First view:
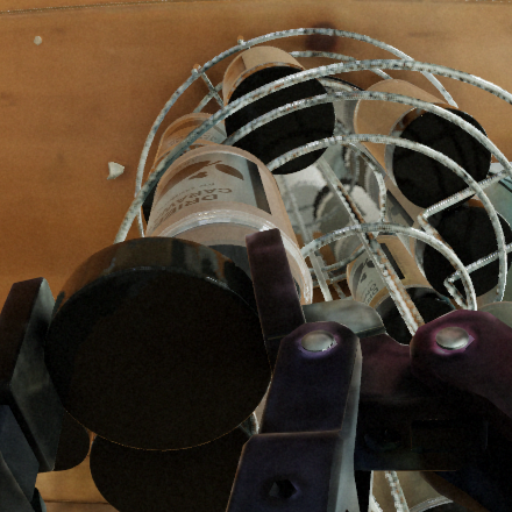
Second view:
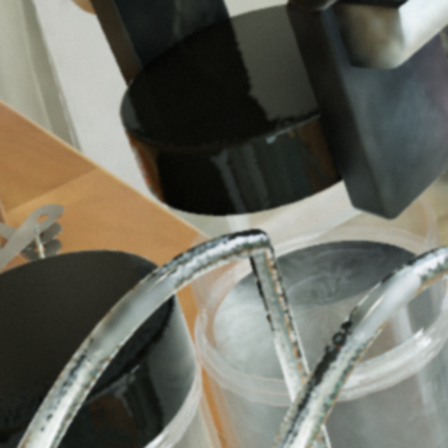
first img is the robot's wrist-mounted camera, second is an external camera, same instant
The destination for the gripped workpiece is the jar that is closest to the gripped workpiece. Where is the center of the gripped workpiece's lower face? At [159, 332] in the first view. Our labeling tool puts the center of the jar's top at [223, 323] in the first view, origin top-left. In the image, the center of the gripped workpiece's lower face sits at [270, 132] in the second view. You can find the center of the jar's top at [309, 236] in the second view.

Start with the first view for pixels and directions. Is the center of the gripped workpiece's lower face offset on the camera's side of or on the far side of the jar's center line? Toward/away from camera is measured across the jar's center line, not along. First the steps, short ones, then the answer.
The first view: leading end at [159, 332], jar at [223, 323]
The second view: leading end at [270, 132], jar at [309, 236]
Let g be the gap along the axis, d the offset away from the first view's camera, and s the offset to the right in the first view
s ≈ -13.5 mm
In the first view it looks 1.5 mm out along the axis: 0.47 g + 0.88 d + 0.08 s = 1.5
In the second view it looks 17.9 mm out along the axis: 0.86 g - 0.2 d - 0.47 s = 17.9
Solving: g = 12.6 mm, d = -3.8 mm
So: Camera's side
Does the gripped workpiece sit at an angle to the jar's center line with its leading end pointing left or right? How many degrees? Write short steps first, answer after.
Leading end at [159, 332]
10 mm back along its center line: [158, 361]
If it were straight, that would be at [156, 357]
The difference has a component of 2.5 px right
At about 5.23 px/mm, that's 2.5 / 5.23 = 0.5 mm
Its back end leans asin(0.5 / 10) = 3° that way, so its leading end points left
So: Left, 3°
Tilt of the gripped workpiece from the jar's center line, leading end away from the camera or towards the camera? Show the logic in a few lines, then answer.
If it were straight, the gripped workpiece would be seen about 29° from end-on
It's seen about 34° from end-on
Its back end leans 34 - 29 = 5° away from the camera, so its leading end points towards the camera
So: Towards
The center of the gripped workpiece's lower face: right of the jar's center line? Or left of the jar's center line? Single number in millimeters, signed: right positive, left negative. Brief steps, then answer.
Leading end at [159, 332], jar at [223, 323]
Gap along the axis ≈ 12.6 mm
Pushed straight on, it lands at [163, 305]
Its miss has a component of 61.1 px left
Scale that way ≈ 4.51 px/mm
Offset = 61.1 / 4.51 = 13.5 mm
So: -13.5
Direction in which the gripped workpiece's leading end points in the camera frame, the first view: [-0.06, -0.36, 0.93]
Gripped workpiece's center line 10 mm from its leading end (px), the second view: [253, 81]
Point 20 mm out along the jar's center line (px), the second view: [281, 125]
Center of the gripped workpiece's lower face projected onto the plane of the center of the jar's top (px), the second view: [287, 198]
